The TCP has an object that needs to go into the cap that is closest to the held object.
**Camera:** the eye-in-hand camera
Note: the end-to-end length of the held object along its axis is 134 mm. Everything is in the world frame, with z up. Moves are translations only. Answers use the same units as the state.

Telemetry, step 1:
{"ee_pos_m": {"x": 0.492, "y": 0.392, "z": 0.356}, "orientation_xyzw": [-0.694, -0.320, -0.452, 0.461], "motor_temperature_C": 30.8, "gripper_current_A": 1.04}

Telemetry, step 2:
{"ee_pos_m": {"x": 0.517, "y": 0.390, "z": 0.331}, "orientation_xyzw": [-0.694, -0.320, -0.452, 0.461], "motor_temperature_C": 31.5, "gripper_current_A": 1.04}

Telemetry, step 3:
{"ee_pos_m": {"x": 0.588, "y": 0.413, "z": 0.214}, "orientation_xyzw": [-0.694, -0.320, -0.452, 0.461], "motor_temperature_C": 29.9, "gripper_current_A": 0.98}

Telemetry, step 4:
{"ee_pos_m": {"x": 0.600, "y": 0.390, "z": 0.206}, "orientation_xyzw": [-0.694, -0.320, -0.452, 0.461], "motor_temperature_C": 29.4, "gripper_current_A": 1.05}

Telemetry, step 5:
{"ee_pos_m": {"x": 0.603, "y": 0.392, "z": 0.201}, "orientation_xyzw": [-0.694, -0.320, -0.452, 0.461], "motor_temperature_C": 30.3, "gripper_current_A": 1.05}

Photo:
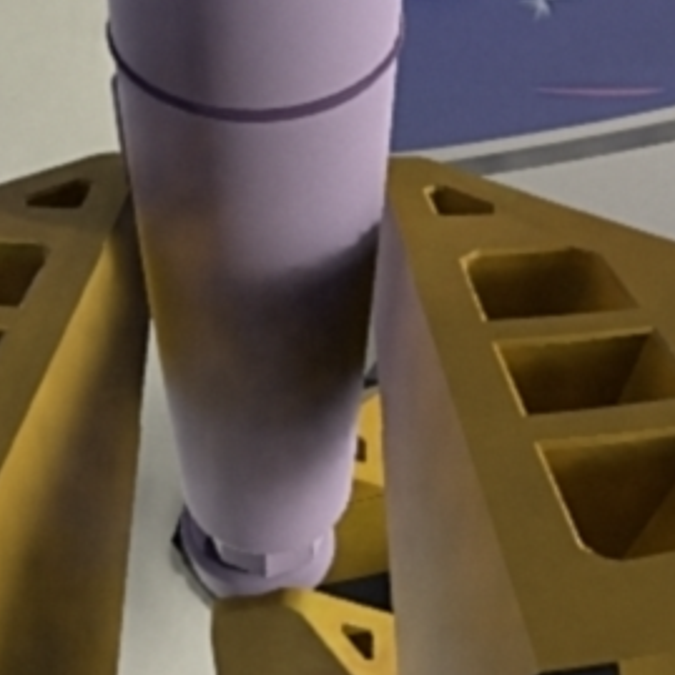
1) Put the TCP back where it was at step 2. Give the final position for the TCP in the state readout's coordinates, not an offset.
{"x": 0.517, "y": 0.390, "z": 0.331}
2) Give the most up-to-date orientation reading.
[-0.694, -0.320, -0.452, 0.461]
